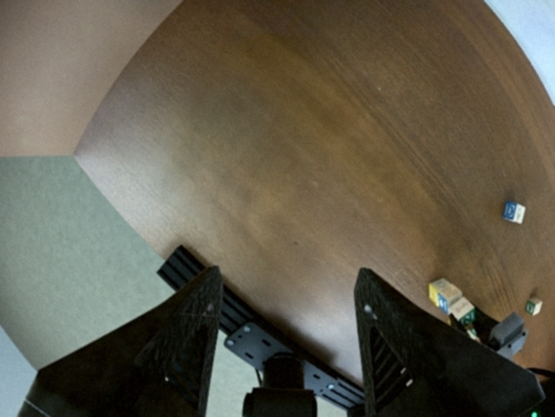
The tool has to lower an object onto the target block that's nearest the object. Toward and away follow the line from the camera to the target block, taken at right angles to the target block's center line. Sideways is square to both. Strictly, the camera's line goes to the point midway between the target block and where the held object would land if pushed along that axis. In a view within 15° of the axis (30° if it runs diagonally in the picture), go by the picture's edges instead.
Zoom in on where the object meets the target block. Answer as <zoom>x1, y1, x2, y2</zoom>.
<zoom>390, 270, 490, 370</zoom>
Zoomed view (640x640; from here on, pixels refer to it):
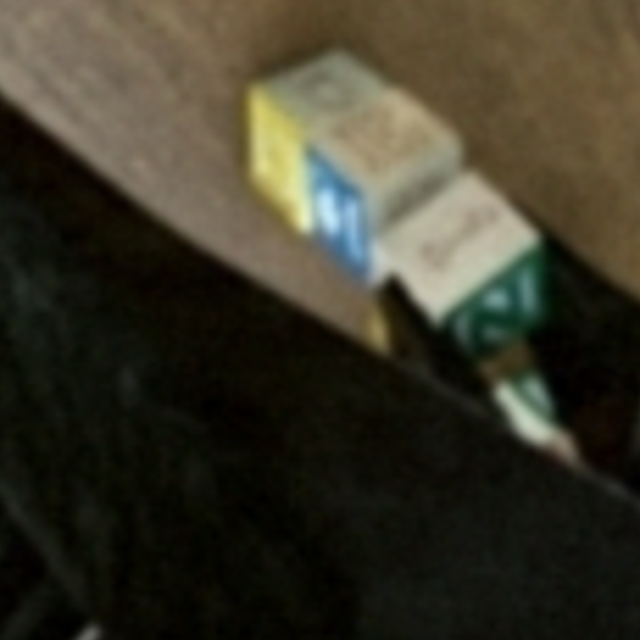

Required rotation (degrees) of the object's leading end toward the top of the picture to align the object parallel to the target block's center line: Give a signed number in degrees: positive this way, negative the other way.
-3

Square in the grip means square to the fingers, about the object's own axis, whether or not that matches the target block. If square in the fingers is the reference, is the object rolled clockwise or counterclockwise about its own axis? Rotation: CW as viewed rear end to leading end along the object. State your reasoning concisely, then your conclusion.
Across its leading end, its midline runs from (378, 278) to (477, 205)
Square in the fingers, that would run from (377, 273) to (477, 211)
So it's rolled about 7° counterclockwise
Answer: Counterclockwise

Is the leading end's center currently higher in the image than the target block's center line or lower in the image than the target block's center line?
Lower

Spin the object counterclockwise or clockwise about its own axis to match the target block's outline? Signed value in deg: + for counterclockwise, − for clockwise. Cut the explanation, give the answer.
-8

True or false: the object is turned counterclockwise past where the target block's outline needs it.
True

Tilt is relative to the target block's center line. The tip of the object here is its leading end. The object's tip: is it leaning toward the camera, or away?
toward

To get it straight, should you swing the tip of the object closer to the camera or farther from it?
farther

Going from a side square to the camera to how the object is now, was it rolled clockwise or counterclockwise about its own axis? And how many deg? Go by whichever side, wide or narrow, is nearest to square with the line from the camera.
19° clockwise

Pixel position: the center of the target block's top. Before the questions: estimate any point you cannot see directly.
(417, 214)

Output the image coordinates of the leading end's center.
(428, 242)

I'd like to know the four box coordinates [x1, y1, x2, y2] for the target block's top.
[360, 135, 469, 291]

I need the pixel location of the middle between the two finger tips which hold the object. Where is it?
(442, 242)

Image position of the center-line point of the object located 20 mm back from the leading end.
(473, 291)

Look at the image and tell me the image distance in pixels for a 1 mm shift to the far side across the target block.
2.6

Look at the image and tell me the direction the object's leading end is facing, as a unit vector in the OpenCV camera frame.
[-0.01, -0.27, 0.96]

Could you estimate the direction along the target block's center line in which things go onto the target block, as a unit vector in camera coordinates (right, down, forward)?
[0.04, -0.16, 0.99]

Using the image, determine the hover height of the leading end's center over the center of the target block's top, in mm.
4.6

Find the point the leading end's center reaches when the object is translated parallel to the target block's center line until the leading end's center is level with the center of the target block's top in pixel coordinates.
(418, 233)

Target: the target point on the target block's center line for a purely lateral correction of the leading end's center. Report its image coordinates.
(427, 223)
